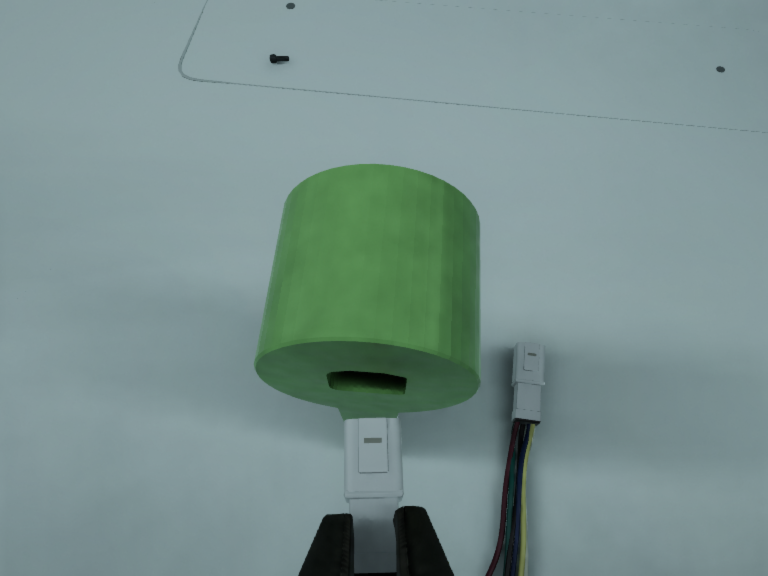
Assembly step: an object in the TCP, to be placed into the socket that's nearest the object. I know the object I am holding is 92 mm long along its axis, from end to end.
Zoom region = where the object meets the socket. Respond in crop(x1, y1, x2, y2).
crop(250, 276, 550, 576)
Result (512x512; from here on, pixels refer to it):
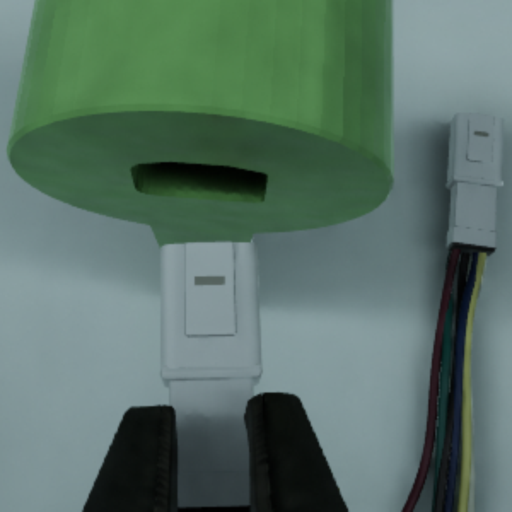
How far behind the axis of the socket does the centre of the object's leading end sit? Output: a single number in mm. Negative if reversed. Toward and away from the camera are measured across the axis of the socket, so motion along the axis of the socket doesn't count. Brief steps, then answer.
Leading end at (209, 248), socket at (199, 182)
Gap along the axis ≈ 8.5 mm
Pushed straight in, it lands at (215, 176)
Its miss has a component of 7.5 px toward the viewer
Scale that way ≈ 2.59 px/mm
Offset = 7.5 / 2.59 = 2.9 mm
Answer: -2.9
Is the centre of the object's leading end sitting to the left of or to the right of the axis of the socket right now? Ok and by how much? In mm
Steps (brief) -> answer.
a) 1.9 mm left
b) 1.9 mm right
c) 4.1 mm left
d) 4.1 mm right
Leading end at (209, 248), socket at (199, 182)
Gap along the axis ≈ 8.5 mm
Pushed straight in, it lands at (215, 176)
Its miss has a component of 16.1 px to the right
Scale that way ≈ 8.4 px/mm
Offset = 16.1 / 8.4 = 1.9 mm
Answer: b
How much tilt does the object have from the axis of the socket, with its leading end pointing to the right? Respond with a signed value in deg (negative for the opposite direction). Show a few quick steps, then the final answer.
Leading end at (209, 248)
20 mm back along its center line: (204, 440)
If it were straight, that would be at (193, 439)
The difference has a component of 11.5 px to the right
At about 9.58 px/mm, that's 11.5 / 9.58 = 1.2 mm
Its rear end leans asin(1.2 / 20) = 3° that way, so its leading end points to the left
Answer: -3
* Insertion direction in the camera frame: [0.08, -0.89, 0.46]
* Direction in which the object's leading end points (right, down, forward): [0.02, -0.89, 0.45]
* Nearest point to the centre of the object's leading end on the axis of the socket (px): (192, 253)
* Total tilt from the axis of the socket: 3°
